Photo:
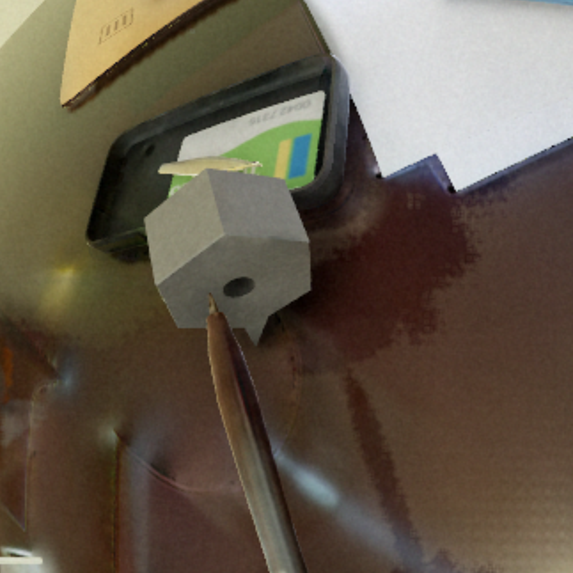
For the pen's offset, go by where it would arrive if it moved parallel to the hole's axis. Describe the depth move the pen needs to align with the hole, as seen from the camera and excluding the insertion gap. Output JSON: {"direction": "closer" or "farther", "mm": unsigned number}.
{"direction": "farther", "mm": 4}
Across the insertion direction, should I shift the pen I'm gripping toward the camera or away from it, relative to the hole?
I should shift it away from the camera.
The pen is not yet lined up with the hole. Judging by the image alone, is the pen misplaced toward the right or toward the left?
Toward the left
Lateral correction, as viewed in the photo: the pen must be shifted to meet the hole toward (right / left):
Right
